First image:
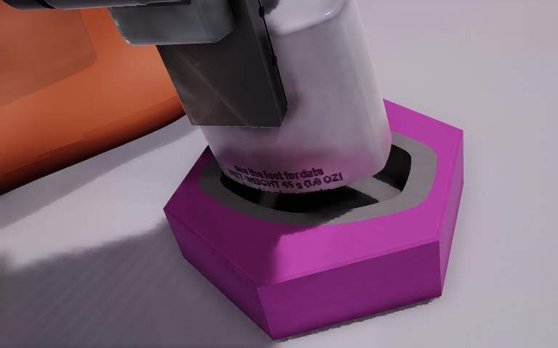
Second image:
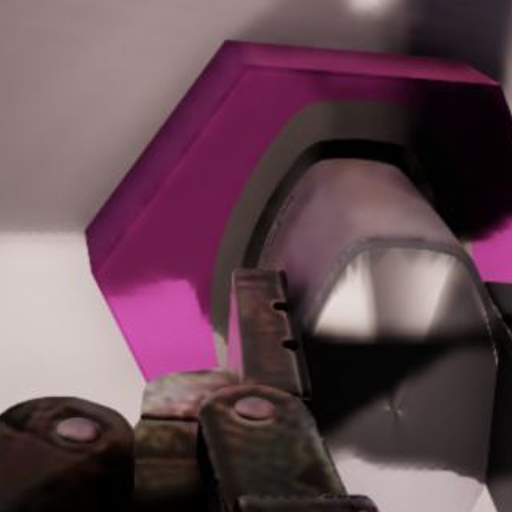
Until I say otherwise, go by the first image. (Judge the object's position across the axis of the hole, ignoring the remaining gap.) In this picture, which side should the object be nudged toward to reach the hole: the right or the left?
It should be nudged toward the right.

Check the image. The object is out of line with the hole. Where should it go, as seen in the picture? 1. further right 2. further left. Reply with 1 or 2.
1

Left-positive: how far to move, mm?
-1.6 mm

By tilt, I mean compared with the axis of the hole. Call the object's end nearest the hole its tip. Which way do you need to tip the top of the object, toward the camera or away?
away

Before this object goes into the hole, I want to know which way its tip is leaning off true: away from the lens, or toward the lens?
Away from the lens

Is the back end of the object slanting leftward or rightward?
It slants leftward.

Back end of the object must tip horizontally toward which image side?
Right

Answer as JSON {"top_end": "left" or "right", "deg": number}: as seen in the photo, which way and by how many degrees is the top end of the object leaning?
{"top_end": "left", "deg": 7}

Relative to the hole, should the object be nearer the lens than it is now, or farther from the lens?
Farther
